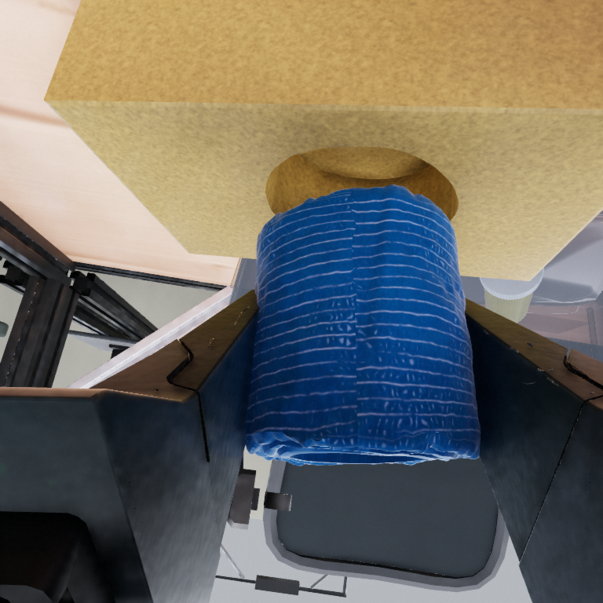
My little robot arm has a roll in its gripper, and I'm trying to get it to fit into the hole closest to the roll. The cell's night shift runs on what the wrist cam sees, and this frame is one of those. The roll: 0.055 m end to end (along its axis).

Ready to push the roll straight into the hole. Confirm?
Not yet. Swing the roll's rear end 7° left and 6° away from the camera, pivoting on its leading end. Move the roll 0.0019 m away from the camera. Then slide it straight in.
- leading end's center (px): (352, 237)
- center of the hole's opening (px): (357, 205)
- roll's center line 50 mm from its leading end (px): (357, 437)
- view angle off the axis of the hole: 60°
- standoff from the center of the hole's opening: 0.0105 m
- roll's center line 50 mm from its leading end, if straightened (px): (328, 436)
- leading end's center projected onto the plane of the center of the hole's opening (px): (357, 201)
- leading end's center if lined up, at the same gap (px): (353, 240)
